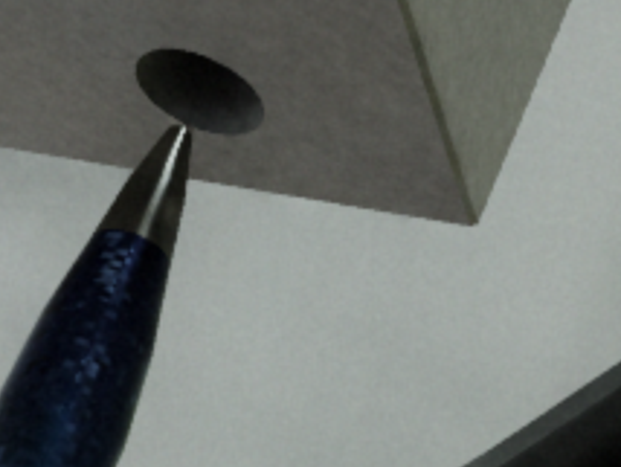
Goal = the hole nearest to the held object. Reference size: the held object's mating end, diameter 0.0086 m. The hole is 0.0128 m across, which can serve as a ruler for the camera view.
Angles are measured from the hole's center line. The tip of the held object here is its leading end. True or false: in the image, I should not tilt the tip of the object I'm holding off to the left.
True
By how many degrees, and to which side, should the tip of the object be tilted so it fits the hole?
3° to the right
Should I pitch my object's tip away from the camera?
No.
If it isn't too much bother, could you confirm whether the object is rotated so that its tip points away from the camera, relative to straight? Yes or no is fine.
Yes
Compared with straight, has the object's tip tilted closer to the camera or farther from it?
Farther from the camera.
